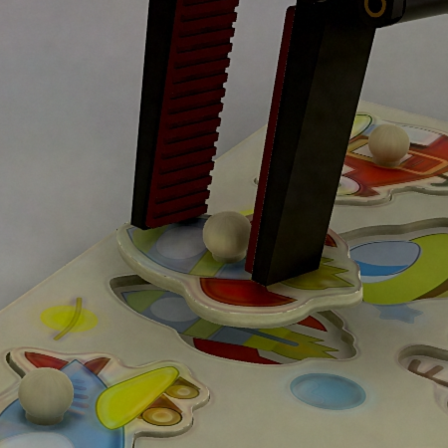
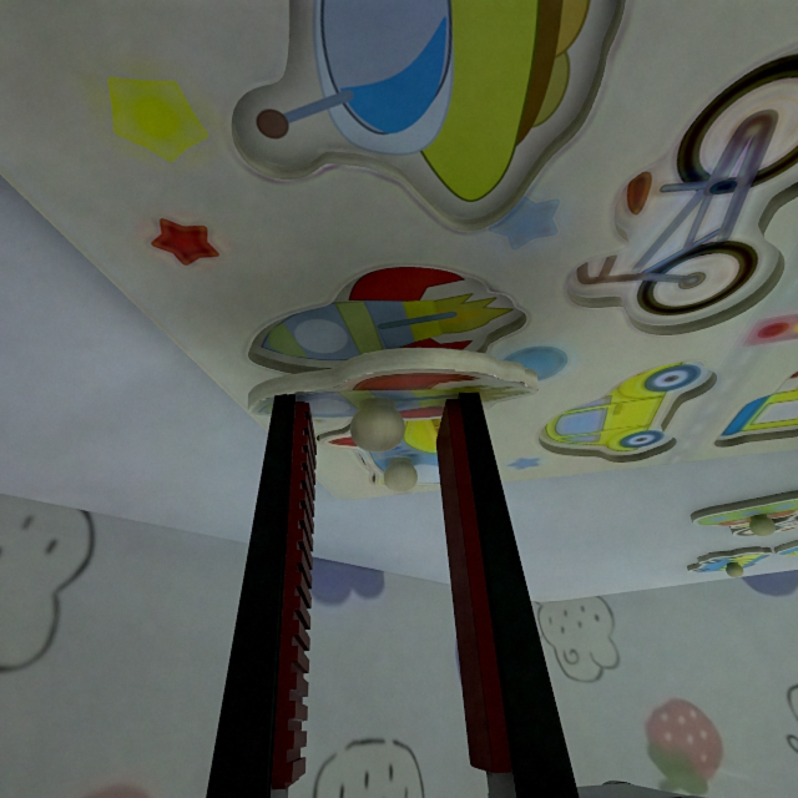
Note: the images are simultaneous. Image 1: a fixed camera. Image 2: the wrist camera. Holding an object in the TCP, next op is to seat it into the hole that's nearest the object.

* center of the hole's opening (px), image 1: (234, 315)
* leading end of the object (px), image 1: (241, 269)
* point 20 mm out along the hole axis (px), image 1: (242, 247)
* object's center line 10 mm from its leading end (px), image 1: (239, 238)
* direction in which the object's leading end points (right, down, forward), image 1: [0.06, 0.79, 0.60]
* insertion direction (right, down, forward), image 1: [-0.10, 0.89, 0.44]
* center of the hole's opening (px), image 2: (384, 336)
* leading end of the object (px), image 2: (389, 383)
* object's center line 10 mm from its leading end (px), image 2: (390, 423)
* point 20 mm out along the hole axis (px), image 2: (387, 405)
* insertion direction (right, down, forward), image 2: [-0.05, -0.87, 0.49]
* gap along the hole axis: 13.8 mm
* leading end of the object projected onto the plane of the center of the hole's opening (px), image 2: (387, 336)
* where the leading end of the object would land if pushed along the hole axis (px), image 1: (236, 316)
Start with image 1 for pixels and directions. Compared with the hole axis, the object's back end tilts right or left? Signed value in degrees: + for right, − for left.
-8
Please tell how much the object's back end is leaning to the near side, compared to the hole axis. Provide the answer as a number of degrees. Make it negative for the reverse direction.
12
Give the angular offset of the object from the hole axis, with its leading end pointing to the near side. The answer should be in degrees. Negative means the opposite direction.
-12
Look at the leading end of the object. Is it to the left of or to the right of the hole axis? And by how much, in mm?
0.5 mm right
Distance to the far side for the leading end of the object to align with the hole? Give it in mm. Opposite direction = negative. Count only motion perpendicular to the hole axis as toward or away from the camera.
0.4
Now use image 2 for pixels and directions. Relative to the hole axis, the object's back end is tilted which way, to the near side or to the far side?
far side
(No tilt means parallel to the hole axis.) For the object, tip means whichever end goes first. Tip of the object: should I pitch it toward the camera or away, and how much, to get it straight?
Away, 14°
